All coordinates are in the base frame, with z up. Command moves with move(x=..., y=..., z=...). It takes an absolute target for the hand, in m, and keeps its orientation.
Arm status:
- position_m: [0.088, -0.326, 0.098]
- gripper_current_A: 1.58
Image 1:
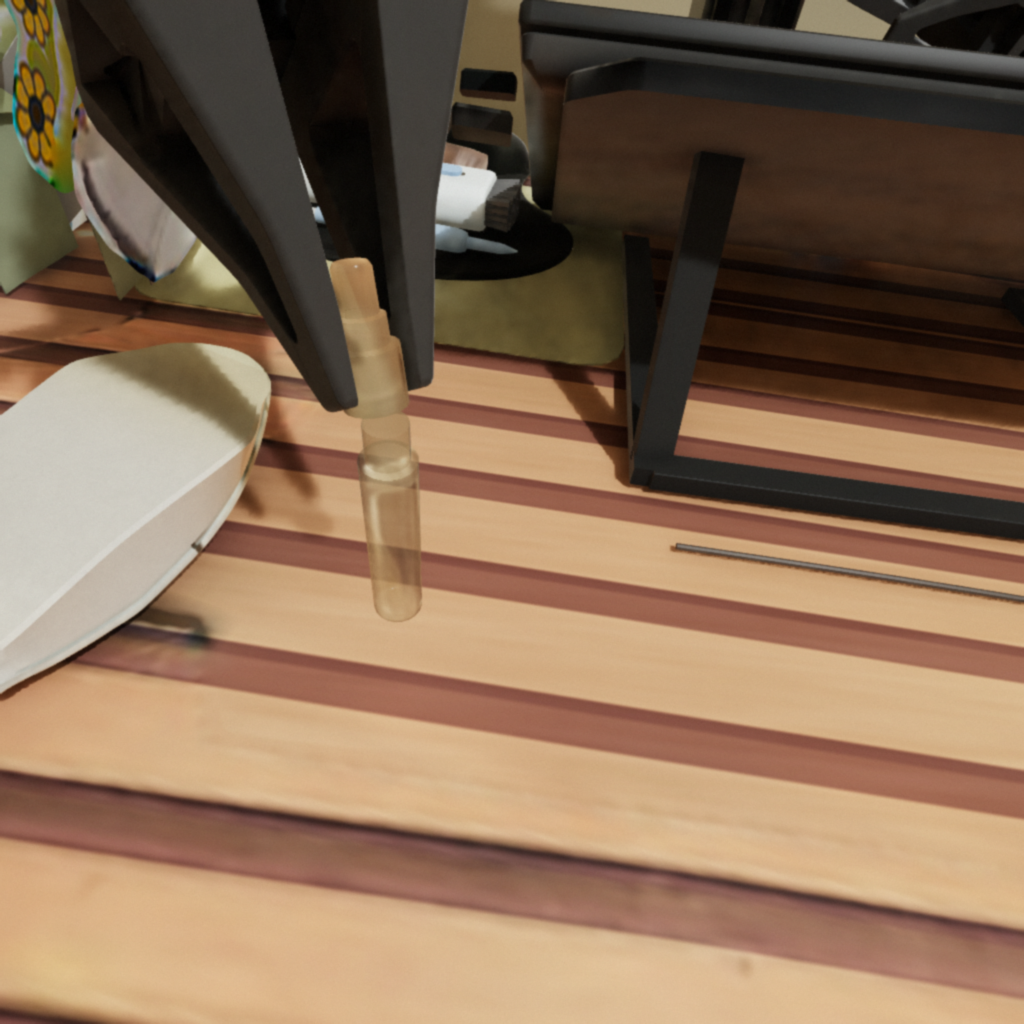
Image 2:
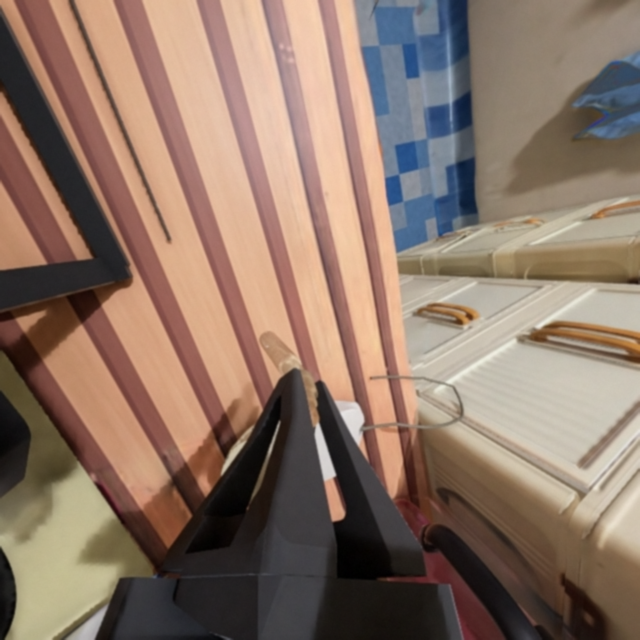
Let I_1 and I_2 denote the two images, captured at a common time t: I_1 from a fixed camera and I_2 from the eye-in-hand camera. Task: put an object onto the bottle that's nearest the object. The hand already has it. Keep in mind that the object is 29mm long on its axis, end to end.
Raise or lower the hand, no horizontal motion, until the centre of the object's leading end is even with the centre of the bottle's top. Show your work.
Now at [0.088, -0.326, 0.098]
Move by [0.000, 0.000, -0.004]
x: 0.088 + 0.000 = 0.088
y: -0.326 + 0.000 = -0.326
z: 0.098 - 0.004 = 0.094
=> move(x=0.088, y=-0.326, z=0.094)
